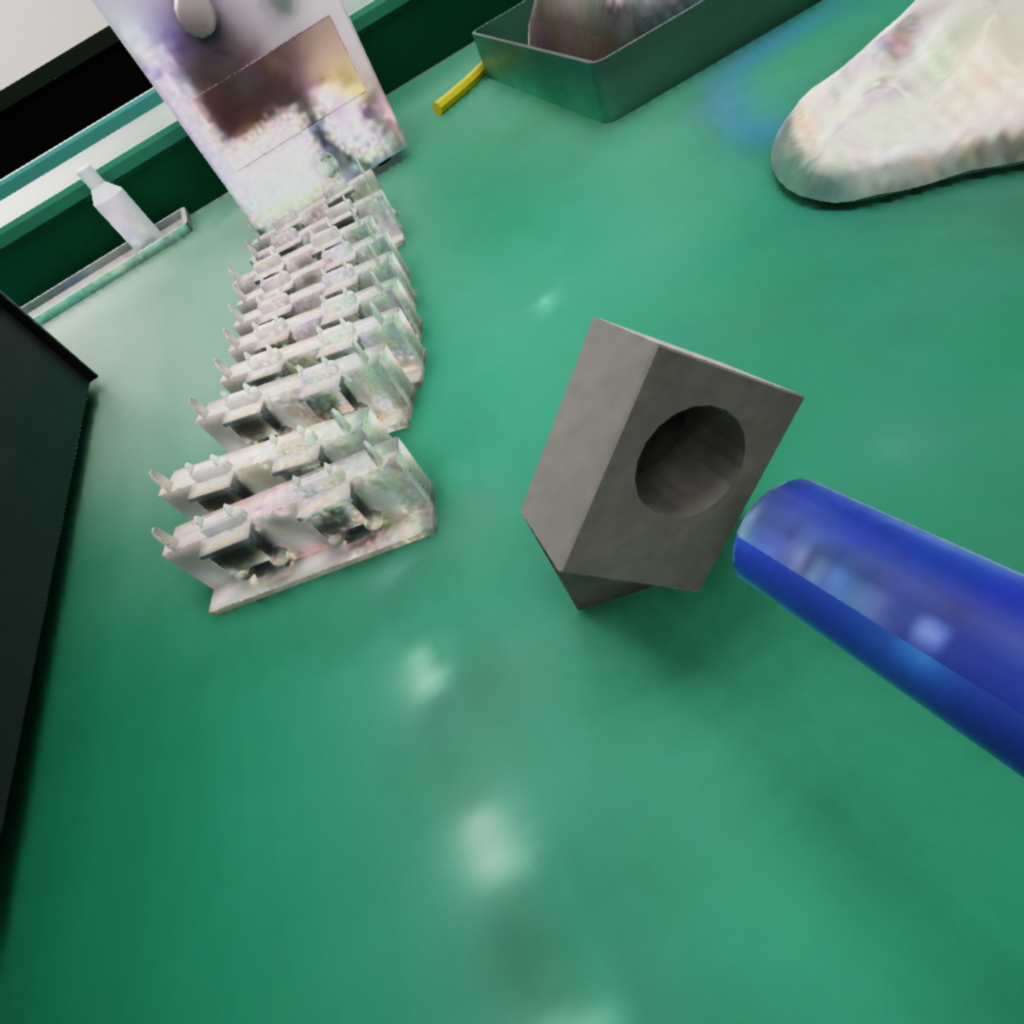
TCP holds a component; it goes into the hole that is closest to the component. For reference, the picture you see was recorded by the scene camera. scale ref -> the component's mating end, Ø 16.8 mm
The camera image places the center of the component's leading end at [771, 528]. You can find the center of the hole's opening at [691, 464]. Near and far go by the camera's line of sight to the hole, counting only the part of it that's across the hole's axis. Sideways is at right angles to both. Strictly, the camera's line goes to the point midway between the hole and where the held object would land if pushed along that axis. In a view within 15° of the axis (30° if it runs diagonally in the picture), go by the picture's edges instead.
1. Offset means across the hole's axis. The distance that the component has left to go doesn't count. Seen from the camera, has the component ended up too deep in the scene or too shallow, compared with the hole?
Too deep
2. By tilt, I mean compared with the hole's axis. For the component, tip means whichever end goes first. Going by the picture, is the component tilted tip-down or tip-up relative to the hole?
tip-down
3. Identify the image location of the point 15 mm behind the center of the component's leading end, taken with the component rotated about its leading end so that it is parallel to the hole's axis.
[854, 589]
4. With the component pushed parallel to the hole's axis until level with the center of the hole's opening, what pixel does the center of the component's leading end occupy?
[695, 473]
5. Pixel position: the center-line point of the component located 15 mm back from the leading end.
[872, 585]
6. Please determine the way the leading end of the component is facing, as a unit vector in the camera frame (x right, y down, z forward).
[-0.47, -0.44, 0.76]
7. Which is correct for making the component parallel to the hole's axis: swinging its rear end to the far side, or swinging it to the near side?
Near side
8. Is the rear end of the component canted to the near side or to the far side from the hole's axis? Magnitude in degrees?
10 degrees to the far side
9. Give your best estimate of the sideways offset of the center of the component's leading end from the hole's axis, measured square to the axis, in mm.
2.0
